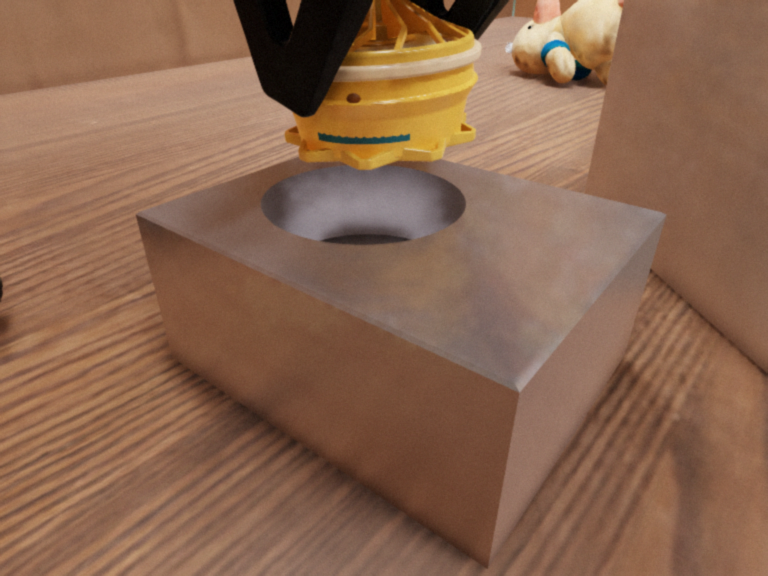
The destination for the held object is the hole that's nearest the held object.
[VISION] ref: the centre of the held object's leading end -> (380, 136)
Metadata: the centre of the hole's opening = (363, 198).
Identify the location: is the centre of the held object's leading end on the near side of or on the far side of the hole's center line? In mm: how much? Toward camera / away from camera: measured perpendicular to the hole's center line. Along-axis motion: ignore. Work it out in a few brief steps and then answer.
Lower end at (380, 136), hole at (363, 198)
Gap along the axis ≈ 12.3 mm
Pushed straight in, it lands at (380, 179)
Its miss has a component of 18.1 px to the far side
Scale that way ≈ 1.36 px/mm
Offset = 18.1 / 1.36 = 13.3 mm
So: far side, 13.3 mm
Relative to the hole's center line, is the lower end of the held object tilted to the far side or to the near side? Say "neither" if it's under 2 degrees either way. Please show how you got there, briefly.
If it were straight, the held object would be seen about 74° from end-on
It's seen about 73° from end-on
Its top leans 74 - 73 = 1° to the near side, so its lower end points to the far side
So: neither
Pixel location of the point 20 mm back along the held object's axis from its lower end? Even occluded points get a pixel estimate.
(375, 57)
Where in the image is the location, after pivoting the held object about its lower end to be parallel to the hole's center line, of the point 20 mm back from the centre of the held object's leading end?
(380, 56)
